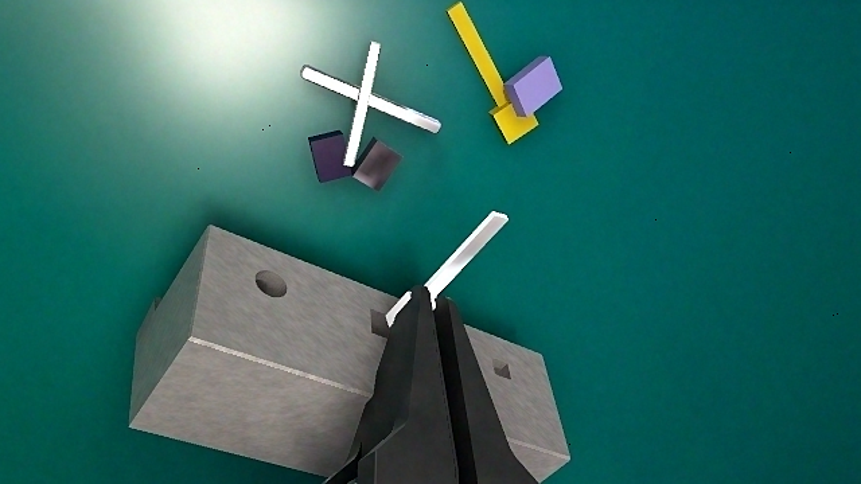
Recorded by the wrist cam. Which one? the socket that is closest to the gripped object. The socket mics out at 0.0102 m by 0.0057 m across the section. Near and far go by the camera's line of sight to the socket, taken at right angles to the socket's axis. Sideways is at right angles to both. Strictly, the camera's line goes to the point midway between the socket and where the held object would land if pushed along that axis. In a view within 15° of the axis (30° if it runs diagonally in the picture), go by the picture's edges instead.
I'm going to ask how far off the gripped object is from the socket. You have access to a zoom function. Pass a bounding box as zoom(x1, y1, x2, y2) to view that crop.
zoom(330, 200, 510, 380)
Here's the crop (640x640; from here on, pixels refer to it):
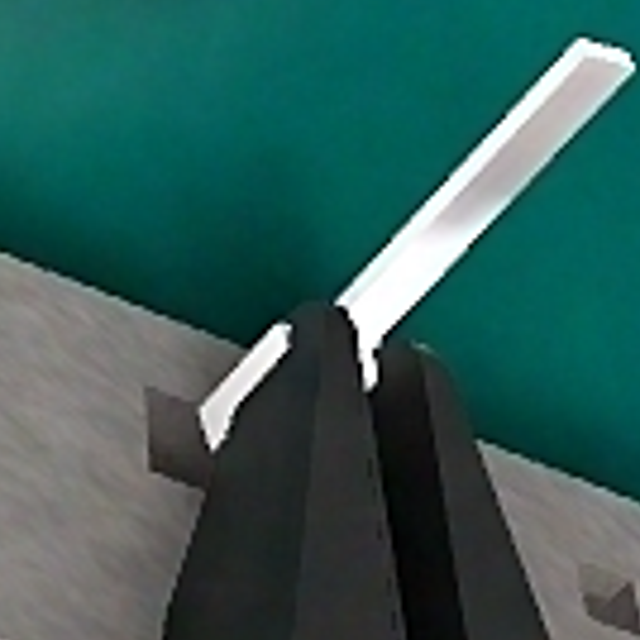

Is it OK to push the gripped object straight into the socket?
Not yet. Twist the gripped object 14° clockwise, as seen from its rear end. Then slide it straight in.

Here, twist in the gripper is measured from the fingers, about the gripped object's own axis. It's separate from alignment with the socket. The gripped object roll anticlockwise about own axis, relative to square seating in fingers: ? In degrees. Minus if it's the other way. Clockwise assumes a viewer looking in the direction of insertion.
+13

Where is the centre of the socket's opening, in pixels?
[234, 459]

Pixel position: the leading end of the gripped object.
[261, 439]

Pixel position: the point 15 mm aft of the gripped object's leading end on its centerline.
[440, 250]

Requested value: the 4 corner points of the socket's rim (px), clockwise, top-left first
[144, 384], [313, 448], [324, 534], [149, 471]

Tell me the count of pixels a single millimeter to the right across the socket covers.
20.2

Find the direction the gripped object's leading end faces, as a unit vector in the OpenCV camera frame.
[-0.57, 0.64, 0.51]

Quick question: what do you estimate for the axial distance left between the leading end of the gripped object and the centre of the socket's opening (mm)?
1.8

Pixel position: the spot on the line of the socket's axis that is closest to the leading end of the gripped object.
[254, 437]

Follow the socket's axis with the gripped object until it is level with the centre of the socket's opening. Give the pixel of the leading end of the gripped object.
[241, 461]
